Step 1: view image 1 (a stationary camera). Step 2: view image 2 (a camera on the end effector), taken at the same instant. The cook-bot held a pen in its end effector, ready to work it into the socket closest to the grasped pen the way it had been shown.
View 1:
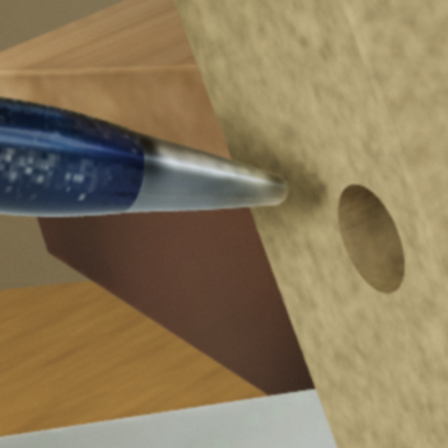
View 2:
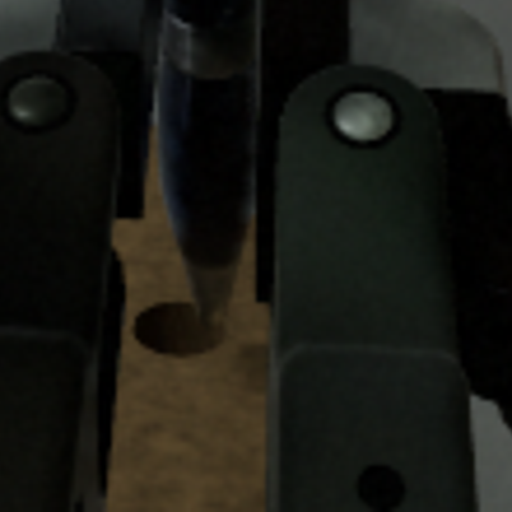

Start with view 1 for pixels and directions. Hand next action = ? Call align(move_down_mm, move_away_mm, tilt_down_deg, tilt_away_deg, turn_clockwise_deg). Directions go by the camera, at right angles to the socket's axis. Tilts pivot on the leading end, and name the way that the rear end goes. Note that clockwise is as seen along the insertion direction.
align(7.9, -2.6, 24, 7, 0)
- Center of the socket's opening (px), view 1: (371, 239)
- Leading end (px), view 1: (282, 190)
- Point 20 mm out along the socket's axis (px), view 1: (208, 304)
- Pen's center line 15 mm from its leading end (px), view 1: (155, 174)
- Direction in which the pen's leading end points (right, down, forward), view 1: [0.84, 0.08, 0.54]
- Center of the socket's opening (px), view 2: (179, 328)
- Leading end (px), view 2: (212, 321)
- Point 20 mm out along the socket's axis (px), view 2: (187, 183)
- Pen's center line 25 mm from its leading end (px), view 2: (210, 194)
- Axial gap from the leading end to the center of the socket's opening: 6.1 mm
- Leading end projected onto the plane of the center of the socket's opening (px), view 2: (209, 365)
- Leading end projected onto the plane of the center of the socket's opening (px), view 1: (331, 171)

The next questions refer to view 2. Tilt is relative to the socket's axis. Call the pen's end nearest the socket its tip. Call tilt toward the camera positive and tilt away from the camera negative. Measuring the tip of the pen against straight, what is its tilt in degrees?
-25°

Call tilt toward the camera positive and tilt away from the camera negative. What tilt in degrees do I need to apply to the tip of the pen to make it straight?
+25°
